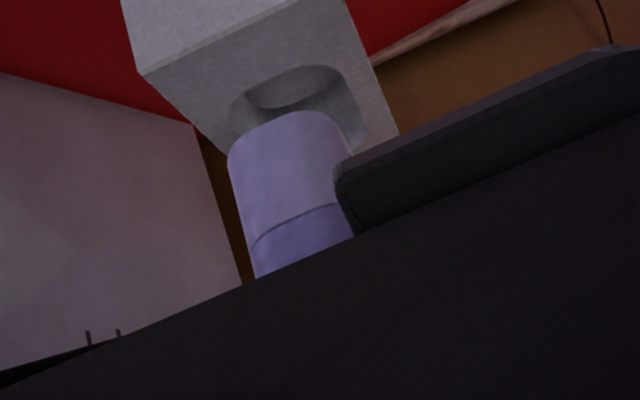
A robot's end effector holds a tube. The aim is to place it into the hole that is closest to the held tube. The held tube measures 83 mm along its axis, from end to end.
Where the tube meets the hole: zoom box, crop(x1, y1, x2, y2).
crop(120, 20, 390, 290)
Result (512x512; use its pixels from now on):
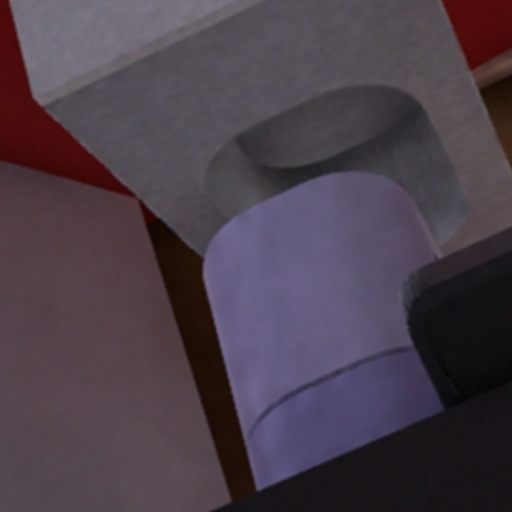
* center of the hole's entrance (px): (348, 199)
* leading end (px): (346, 293)
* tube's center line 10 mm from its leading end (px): (373, 373)
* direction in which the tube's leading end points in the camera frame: [-0.27, -0.78, 0.56]
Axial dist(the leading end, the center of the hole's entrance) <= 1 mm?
no
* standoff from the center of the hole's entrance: 10.5 mm
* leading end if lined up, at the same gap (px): (379, 284)
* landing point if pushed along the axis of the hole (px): (316, 207)
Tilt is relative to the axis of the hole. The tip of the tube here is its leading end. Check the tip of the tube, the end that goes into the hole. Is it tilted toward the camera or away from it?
Away from it
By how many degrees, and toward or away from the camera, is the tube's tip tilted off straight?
10 degrees, away from the camera.
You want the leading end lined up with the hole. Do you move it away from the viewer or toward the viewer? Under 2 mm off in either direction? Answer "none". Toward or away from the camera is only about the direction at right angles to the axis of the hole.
none
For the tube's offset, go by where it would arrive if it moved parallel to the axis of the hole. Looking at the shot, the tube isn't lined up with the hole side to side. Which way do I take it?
Right
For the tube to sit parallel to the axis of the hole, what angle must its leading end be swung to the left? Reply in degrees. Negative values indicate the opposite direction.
0
